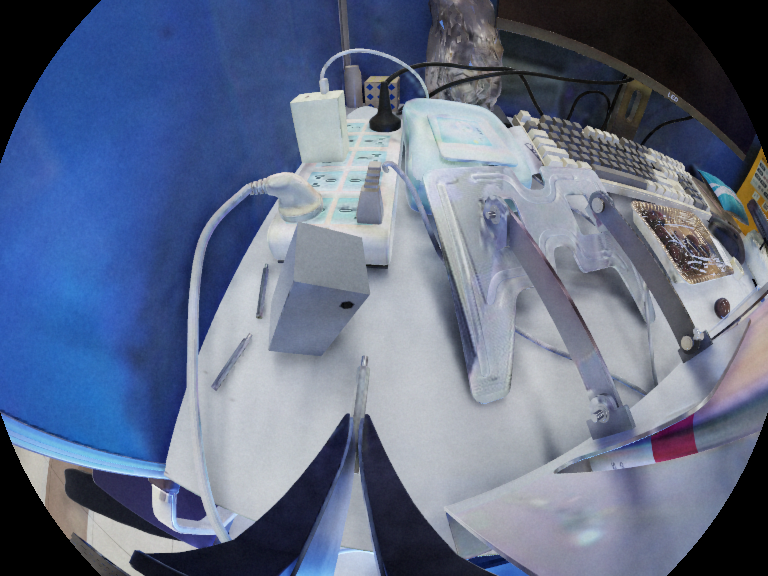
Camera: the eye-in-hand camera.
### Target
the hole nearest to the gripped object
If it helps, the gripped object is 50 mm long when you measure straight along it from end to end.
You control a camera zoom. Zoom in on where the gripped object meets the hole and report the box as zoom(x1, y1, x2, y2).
zoom(280, 260, 450, 430)
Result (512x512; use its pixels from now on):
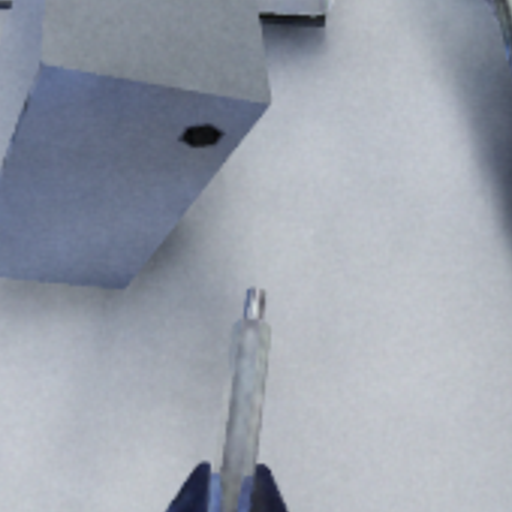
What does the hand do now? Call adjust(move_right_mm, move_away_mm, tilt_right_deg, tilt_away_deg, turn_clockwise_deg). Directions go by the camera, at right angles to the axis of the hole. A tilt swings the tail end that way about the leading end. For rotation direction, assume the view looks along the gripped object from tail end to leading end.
adjust(-5.5, -5.1, 13, 7, 0)
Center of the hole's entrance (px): (201, 136)
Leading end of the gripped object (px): (256, 292)
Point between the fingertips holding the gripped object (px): (227, 500)
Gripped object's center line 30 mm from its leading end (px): (231, 493)
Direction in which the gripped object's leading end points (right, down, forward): [0.08, -0.73, 0.68]
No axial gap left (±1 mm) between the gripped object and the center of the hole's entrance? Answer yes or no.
No
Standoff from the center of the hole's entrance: 24.2 mm
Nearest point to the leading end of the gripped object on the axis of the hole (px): (216, 283)
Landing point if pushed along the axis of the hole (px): (238, 149)
